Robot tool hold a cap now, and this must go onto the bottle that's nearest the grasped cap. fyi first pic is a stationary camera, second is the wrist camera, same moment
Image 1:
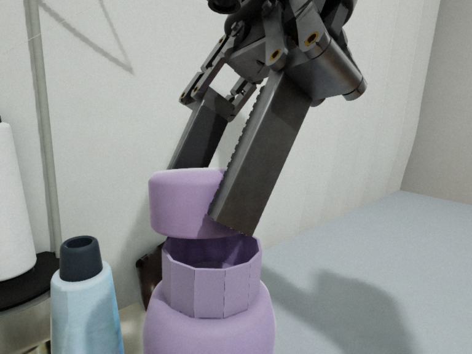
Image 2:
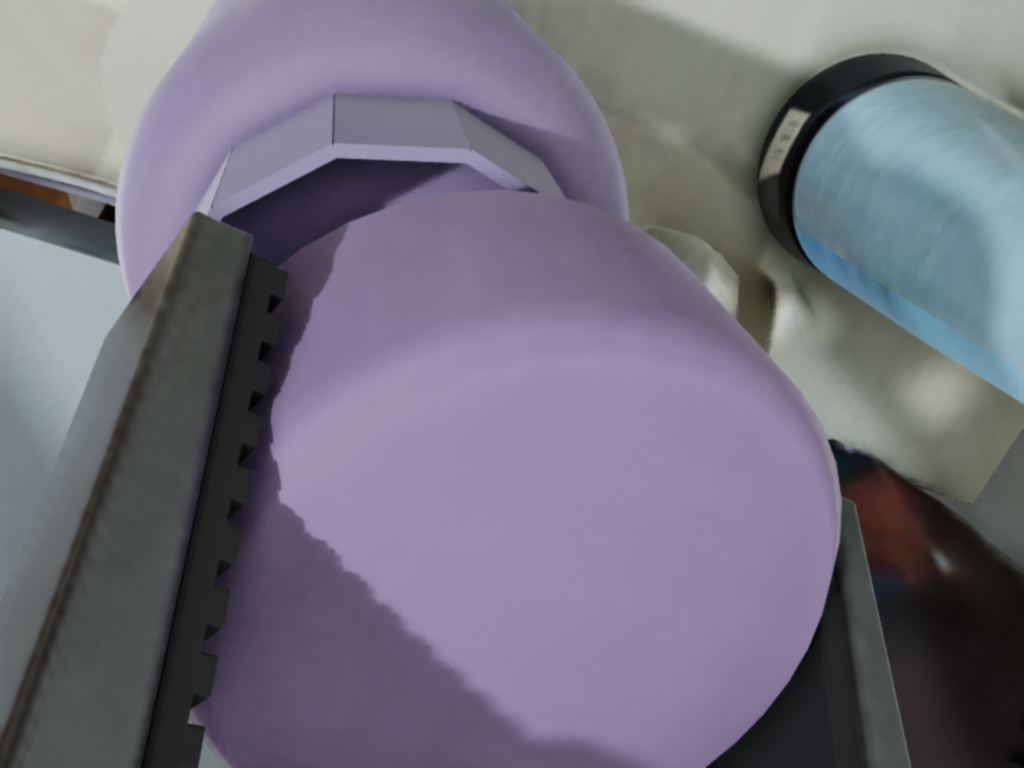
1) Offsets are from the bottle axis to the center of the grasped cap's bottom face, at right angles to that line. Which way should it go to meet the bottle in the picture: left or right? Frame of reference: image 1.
Right
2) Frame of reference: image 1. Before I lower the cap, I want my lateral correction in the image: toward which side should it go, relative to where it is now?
The right.
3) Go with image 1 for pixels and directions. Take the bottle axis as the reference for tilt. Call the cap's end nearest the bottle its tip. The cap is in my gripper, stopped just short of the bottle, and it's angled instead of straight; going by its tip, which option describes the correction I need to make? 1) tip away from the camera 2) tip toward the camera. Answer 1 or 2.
1
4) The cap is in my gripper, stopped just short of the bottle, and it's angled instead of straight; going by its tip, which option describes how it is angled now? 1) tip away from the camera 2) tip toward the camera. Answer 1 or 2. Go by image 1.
2
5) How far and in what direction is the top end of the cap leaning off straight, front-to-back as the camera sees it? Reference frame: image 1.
7° away from the camera
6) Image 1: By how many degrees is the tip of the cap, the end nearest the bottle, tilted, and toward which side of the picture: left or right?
3° to the right
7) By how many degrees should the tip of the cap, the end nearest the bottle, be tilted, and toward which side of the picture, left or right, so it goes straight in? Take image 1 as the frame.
3° to the left
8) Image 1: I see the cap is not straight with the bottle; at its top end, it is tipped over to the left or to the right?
It is tipped to the left.
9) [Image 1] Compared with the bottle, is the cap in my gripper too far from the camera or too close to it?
It's too far from the camera.
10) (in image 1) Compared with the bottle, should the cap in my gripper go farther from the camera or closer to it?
It should go closer to the camera.
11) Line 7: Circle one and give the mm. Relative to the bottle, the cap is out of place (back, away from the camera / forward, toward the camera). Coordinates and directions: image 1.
Back, away from the camera, 7.1 mm
